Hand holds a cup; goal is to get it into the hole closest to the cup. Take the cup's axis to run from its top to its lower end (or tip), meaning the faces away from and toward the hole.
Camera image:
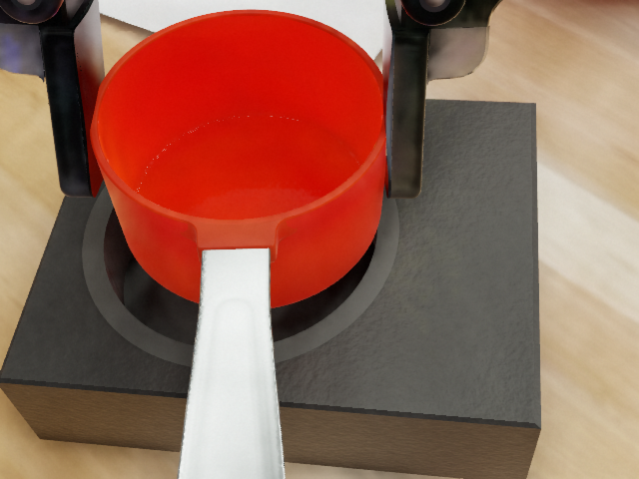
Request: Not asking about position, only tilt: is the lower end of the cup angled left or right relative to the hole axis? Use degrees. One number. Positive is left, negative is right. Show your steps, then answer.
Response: Lower end at (252, 206)
30 mm back along its center line: (241, 116)
If it were straight, that would be at (234, 117)
The difference has a component of 7.6 px right
At about 4.81 px/mm, that's 7.6 / 4.81 = 1.6 mm
Its top leans asin(1.6 / 30) = 3° that way, so its lower end points left
Answer: 3
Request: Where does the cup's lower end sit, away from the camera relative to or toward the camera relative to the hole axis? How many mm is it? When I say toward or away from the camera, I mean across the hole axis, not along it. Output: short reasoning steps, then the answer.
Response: Lower end at (252, 206), hole at (240, 228)
Gap along the axis ≈ 5.3 mm
Pushed straight in, it lands at (255, 219)
Its miss has a component of 4.9 px away from the camera
Scale that way ≈ 3.3 px/mm
Offset = 4.9 / 3.3 = 1.5 mm
Answer: Away, 1.5 mm
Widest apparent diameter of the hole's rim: 276 px
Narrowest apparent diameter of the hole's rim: 217 px
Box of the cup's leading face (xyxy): [125, 115, 379, 314]
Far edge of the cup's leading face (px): (232, 117)
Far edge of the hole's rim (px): (219, 130)
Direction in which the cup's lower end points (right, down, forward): [0.02, 0.60, 0.80]
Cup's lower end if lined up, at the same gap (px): (236, 214)
